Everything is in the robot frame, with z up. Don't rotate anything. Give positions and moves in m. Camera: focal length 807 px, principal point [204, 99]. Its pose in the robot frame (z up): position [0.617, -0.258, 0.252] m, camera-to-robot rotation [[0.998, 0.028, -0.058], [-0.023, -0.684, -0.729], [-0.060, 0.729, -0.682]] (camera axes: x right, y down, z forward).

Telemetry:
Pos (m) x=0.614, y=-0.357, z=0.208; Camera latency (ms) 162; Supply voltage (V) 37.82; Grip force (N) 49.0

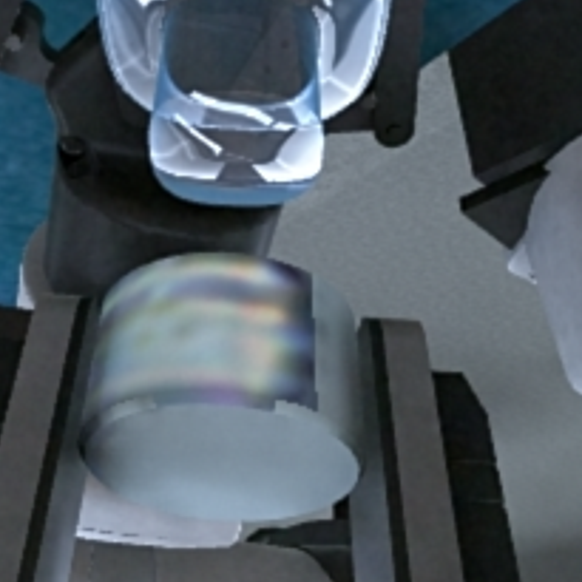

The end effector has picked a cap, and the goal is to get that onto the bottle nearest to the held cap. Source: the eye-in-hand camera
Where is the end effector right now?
x=0.614, y=-0.357, z=0.208
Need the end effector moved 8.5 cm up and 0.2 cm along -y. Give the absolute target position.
x=0.614, y=-0.359, z=0.293
